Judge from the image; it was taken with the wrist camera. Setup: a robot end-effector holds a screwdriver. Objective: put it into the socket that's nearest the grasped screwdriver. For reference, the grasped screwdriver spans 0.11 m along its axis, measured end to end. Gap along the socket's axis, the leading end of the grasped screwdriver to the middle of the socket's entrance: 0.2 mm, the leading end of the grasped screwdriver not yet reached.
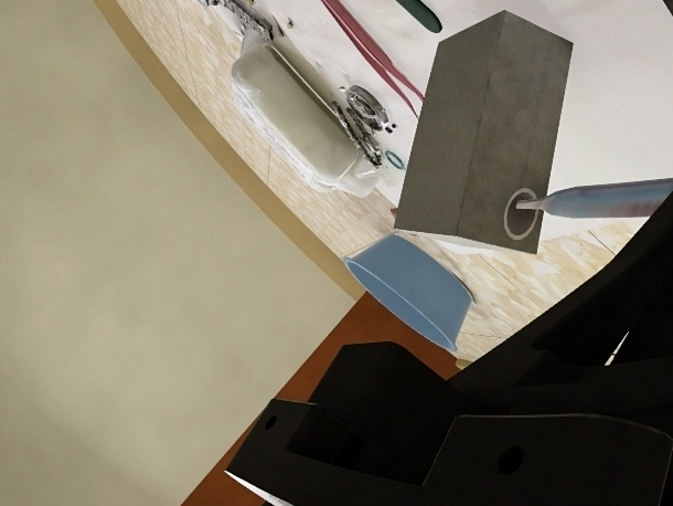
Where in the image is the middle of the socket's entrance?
x=521, y=213
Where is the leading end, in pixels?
x=517, y=204
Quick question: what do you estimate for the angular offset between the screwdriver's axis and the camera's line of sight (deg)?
32°
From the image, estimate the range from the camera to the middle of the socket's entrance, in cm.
20.5 cm
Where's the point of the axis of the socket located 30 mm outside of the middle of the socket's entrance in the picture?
x=577, y=214
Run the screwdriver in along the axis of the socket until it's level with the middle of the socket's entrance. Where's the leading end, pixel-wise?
x=517, y=204
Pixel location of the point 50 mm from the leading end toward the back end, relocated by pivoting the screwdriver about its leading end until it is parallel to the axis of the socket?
x=619, y=202
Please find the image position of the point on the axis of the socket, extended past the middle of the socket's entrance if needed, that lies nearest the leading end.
x=521, y=213
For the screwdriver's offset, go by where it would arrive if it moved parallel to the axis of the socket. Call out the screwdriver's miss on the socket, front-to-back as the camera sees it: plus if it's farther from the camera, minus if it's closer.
-1.6 mm
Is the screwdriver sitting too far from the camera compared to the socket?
No
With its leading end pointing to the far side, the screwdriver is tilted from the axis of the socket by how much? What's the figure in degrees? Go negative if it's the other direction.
1
